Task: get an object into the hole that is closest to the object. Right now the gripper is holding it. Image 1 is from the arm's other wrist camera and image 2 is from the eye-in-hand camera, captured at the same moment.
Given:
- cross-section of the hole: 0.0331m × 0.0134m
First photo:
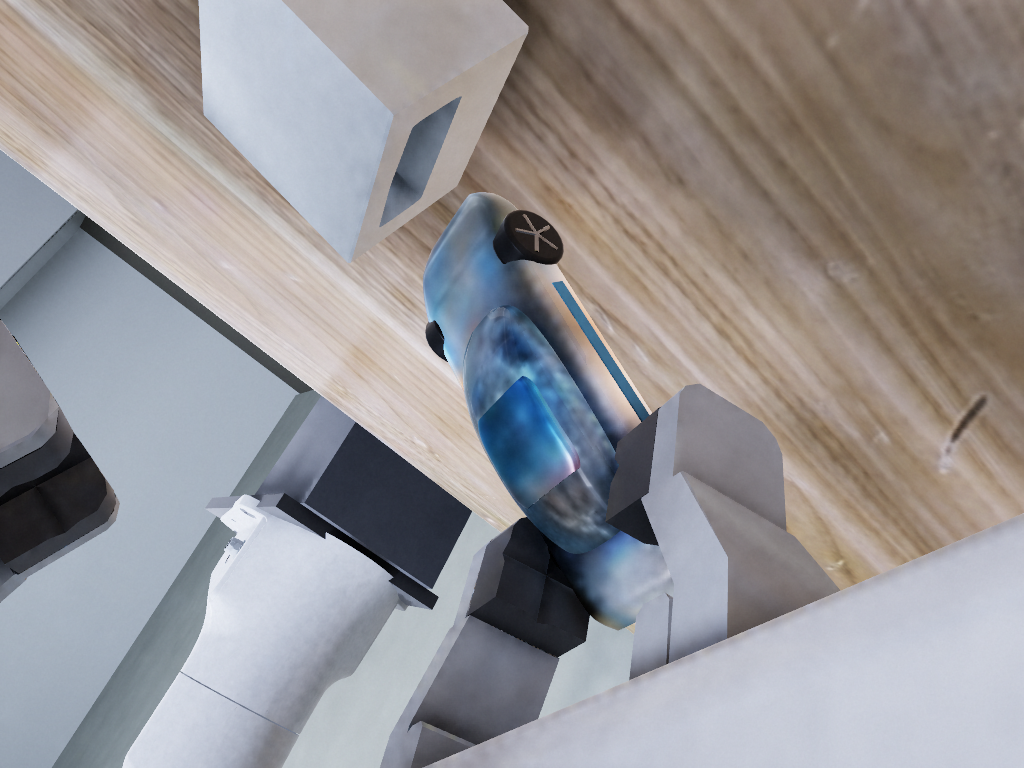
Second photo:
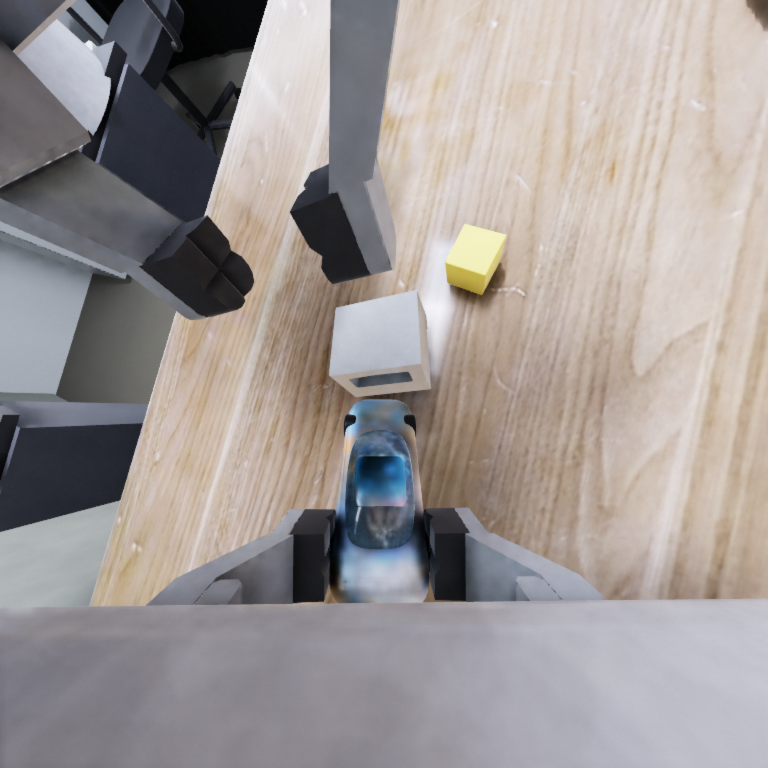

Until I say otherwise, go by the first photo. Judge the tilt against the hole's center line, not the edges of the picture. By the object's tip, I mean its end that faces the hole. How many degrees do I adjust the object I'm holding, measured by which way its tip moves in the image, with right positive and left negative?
-12.0°
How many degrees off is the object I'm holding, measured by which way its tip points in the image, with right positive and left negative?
12.0°
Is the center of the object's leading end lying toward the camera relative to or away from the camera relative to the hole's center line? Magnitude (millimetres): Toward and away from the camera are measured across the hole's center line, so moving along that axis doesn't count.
toward, 3 mm
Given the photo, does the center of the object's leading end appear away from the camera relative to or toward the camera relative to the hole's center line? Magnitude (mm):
toward, 3 mm
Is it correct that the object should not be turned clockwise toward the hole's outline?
Yes
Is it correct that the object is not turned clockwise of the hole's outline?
No
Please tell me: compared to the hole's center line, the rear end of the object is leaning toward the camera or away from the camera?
toward
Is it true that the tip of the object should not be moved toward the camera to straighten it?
No
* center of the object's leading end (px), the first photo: x=450, y=224
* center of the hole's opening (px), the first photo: x=415, y=167
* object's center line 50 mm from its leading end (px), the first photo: x=587, y=456
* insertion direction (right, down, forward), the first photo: [-0.70, -0.72, 0.02]
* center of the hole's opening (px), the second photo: x=380, y=379
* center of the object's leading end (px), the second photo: x=380, y=400
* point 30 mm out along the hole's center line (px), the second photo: x=380, y=436
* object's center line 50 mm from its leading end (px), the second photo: x=379, y=507
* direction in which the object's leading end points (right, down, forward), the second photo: [-0.01, -0.73, 0.69]
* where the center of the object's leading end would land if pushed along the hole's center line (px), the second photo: x=380, y=376
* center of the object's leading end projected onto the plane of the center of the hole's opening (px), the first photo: x=401, y=174
